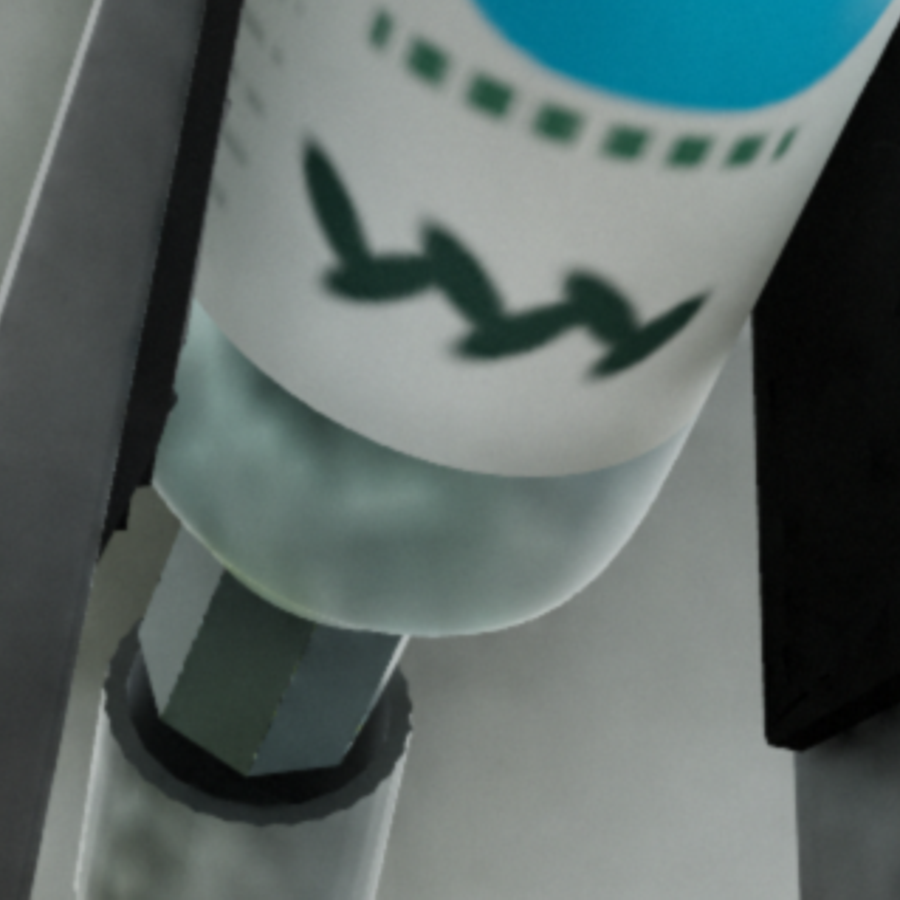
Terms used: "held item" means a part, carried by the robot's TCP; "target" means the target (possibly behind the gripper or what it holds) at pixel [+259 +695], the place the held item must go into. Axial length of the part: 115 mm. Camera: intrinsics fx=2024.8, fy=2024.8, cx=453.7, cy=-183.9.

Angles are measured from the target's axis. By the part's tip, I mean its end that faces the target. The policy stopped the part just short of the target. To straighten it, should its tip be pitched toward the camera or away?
Its tip should be pitched toward the camera.
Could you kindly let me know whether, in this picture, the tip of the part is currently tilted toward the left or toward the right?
The tip is tilted toward the left.
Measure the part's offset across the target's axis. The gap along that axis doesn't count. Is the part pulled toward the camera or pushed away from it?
pulled
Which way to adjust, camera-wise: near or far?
Far.
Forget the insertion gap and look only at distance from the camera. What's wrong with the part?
Too close to the camera.
